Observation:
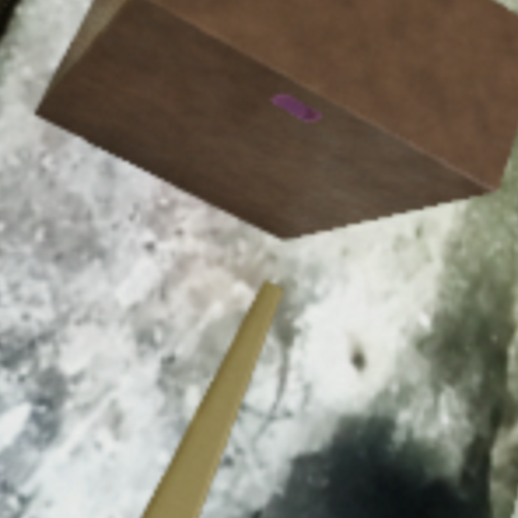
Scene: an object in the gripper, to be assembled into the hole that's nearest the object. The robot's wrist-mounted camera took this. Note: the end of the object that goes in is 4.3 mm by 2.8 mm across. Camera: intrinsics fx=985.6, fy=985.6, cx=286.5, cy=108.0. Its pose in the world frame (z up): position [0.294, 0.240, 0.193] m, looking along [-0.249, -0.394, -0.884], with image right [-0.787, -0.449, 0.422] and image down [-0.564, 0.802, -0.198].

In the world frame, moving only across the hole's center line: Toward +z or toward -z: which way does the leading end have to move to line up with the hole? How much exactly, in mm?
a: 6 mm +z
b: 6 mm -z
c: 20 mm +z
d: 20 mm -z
b
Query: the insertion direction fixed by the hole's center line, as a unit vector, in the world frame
[0.11, -0.99, 0.00]
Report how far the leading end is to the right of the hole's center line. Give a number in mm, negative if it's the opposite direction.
5
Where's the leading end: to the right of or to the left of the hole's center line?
Right
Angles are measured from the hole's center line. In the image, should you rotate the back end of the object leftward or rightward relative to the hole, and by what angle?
Rightward, 3°
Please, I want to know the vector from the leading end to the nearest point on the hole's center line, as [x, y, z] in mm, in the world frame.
[3.7, 0.4, -5.8]
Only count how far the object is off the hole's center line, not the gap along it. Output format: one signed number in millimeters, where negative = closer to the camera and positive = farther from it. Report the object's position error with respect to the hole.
-4
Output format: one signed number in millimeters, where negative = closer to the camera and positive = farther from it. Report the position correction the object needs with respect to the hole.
4
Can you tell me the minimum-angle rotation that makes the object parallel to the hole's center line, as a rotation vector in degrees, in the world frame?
[-3, 0, 4]
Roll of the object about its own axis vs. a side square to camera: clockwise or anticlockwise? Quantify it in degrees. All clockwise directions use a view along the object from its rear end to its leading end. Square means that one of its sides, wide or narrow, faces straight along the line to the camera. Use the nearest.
Hard to tell from this view: somewhere between 43° clockwise and 1° anticlockwise. A closer look or another angle would help.
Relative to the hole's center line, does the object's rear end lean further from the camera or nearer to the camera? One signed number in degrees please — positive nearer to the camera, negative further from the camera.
4
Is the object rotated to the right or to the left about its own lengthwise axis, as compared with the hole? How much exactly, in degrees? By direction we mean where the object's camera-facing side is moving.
Unclear from this view: probably between 41° left and 4° right. A closer look or another angle would help.
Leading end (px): (273, 285)
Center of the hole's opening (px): (296, 108)
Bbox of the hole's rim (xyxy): [272, 94, 321, 121]
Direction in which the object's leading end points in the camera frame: [0.39, -0.82, 0.42]
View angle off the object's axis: 74°
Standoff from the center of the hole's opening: 23 mm
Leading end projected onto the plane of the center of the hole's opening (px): (341, 112)
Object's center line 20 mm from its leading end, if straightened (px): (207, 455)
